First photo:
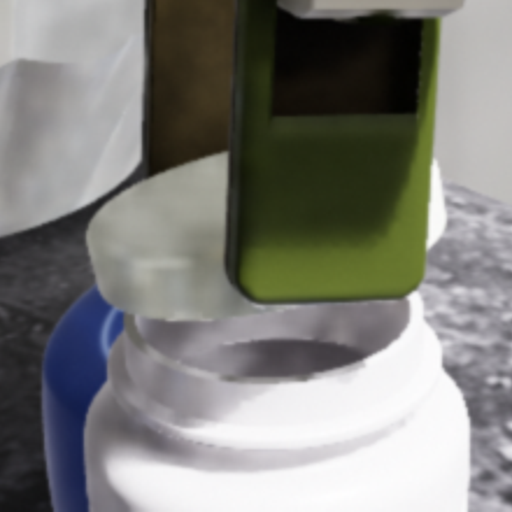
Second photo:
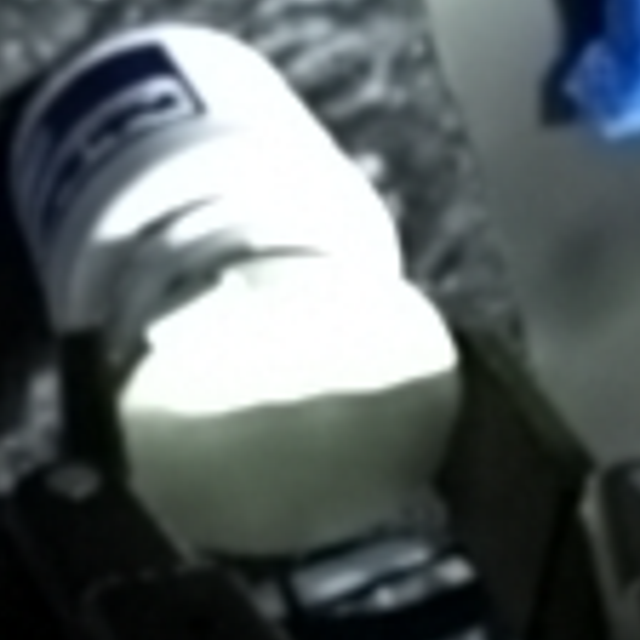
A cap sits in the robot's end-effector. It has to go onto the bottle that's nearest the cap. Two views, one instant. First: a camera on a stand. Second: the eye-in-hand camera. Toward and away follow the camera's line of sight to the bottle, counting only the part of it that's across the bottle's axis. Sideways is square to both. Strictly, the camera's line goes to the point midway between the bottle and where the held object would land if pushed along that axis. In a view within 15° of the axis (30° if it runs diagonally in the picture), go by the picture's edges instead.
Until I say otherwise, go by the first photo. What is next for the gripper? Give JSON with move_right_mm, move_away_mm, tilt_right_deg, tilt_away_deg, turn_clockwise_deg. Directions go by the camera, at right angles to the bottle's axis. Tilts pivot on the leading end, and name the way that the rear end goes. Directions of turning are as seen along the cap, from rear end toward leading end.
{"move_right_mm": 0.0, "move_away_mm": -0.6, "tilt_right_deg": 10, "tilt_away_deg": -6, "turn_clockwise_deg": 0}
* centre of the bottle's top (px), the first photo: (273, 309)
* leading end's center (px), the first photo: (272, 249)
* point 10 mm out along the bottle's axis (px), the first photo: (271, 235)
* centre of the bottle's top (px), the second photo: (264, 361)
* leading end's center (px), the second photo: (279, 394)
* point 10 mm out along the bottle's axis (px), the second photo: (288, 405)
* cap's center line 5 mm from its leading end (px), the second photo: (285, 422)
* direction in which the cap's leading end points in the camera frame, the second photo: [-0.03, -0.64, 0.77]
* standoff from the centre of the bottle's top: 7.9 mm
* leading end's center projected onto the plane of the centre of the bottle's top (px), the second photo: (260, 360)
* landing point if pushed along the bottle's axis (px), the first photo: (273, 307)
